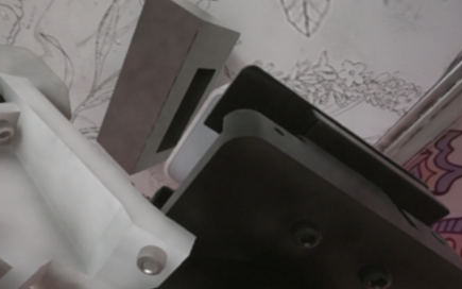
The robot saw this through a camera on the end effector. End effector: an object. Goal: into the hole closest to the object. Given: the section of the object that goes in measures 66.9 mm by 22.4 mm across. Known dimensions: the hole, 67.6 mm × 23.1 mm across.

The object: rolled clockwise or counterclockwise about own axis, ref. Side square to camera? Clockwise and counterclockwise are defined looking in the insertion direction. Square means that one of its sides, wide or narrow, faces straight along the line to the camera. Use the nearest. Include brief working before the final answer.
Across its leading end, its midline runs from [169, 162] to [220, 84]
Square to the camera, that would run from [161, 167] to [223, 85]
So it's rolled about 26° counterclockwise
So: Counterclockwise
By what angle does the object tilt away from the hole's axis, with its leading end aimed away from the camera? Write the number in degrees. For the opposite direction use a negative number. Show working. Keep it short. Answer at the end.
If it were straight, the object would be seen about 68° from end-on
It's seen about 81° from end-on
Its tail end leans 81 - 68 = 13° away from the camera, so its leading end points toward the camera
So: -13
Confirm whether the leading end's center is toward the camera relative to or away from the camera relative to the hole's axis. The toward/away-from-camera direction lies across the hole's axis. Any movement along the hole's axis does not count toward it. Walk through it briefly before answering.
Leading end at [192, 126], hole at [185, 112]
Gap along the axis ≈ 18.0 mm
Pushed straight in, it lands at [171, 109]
Its miss has a component of 12.8 px toward the camera
Scale that way ≈ 0.69 px/mm
Offset = 12.8 / 0.69 = 18.6 mm
So: Toward
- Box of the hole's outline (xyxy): [155, 67, 216, 153]
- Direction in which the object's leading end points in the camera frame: [-0.78, -0.61, 0.12]
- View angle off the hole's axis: 65°
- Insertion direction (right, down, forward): [-0.72, -0.61, 0.34]
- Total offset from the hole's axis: 18.9 mm
